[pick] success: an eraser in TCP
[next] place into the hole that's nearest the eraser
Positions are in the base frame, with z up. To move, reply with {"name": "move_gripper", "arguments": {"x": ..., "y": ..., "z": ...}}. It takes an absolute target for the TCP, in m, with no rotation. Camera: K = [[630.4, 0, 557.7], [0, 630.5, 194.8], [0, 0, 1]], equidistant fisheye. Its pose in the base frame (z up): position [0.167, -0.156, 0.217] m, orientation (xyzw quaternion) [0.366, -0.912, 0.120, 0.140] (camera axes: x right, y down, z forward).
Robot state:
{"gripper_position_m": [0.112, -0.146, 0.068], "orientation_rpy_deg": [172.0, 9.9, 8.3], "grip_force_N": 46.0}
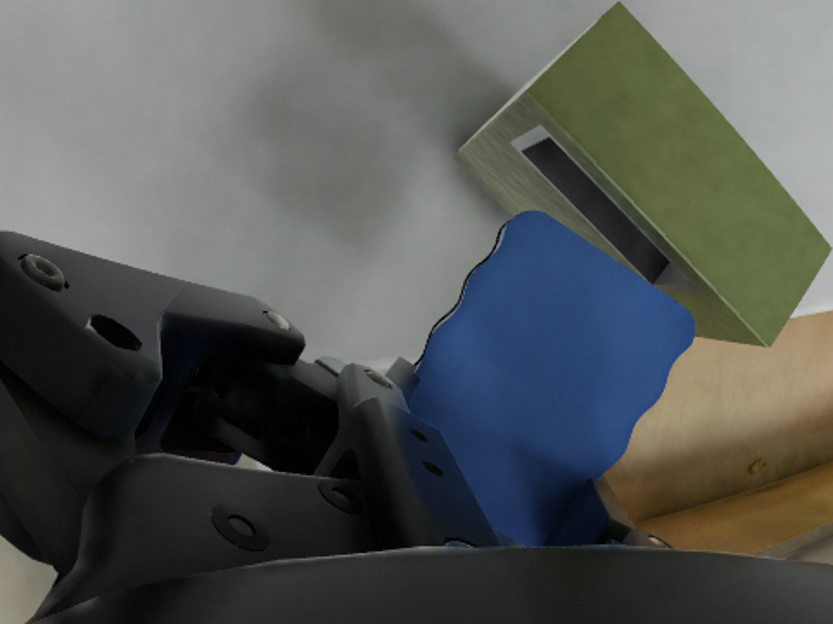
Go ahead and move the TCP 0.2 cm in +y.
{"name": "move_gripper", "arguments": {"x": 0.112, "y": -0.144, "z": 0.068}}
